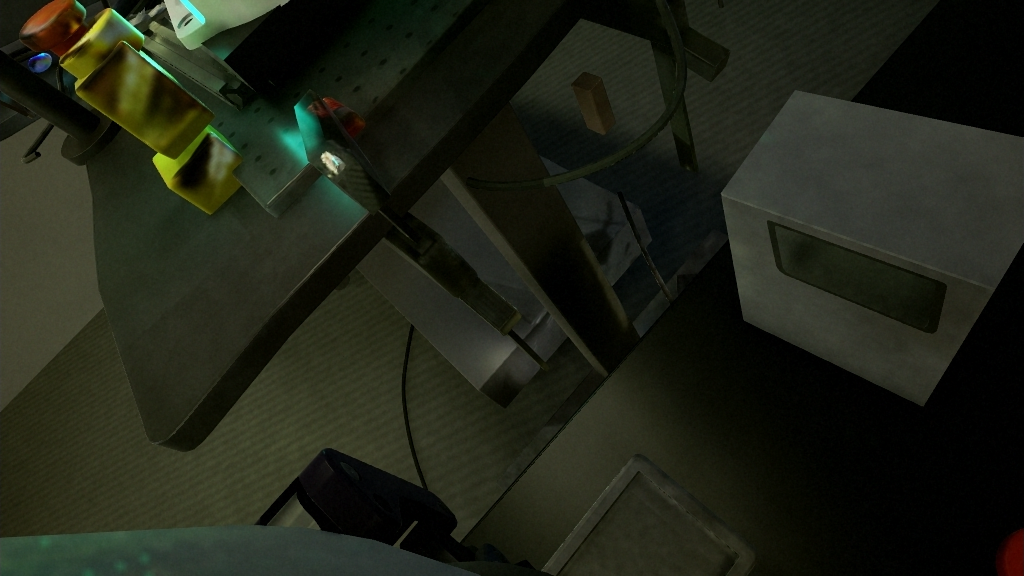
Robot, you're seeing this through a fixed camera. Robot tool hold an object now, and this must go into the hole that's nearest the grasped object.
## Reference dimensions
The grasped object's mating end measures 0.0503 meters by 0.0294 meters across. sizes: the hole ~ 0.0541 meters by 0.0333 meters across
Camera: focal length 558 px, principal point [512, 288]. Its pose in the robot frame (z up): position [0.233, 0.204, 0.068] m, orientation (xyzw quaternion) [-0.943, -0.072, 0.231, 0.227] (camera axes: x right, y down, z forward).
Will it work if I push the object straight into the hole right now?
Not yet. Tilt the object's rear end 4° right, pivoting on its leading end. Twist it 14° counterclockwise, as seen from its rear end. Shift the object 9 mm closer to the camera. Then push it straight in.

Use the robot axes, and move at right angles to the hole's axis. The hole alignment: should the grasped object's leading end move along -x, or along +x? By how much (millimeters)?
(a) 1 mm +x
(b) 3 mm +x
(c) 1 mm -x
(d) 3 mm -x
b

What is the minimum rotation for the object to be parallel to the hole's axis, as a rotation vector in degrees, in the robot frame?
[0, 0, 4]

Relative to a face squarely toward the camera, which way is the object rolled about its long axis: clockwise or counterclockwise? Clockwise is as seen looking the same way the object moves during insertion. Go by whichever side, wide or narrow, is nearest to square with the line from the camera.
Clockwise

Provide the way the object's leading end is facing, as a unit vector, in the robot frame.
[0.49, 0.87, 0.01]

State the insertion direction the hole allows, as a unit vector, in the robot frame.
[0.44, 0.90, 0.00]
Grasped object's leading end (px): [697, 500]
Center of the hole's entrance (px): [849, 276]
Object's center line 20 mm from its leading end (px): [661, 546]
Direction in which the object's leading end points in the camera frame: [0.64, -0.76, 0.11]
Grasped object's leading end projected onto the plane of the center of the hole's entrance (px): [839, 284]
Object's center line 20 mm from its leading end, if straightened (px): [664, 549]
